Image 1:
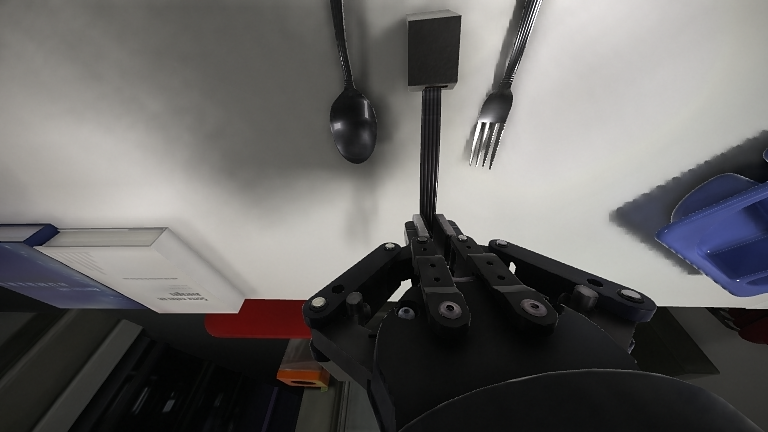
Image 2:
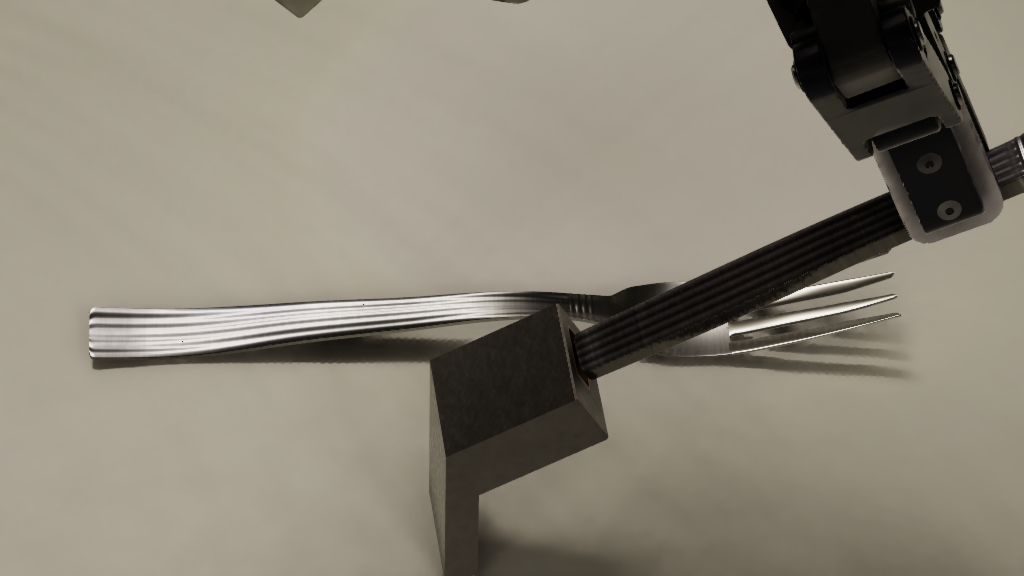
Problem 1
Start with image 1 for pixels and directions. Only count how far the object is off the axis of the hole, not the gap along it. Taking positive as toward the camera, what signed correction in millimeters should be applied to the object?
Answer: -2.9 mm

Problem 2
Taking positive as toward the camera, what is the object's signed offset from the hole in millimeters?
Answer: +2.9 mm

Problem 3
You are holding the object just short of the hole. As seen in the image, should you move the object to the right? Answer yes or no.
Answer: Yes
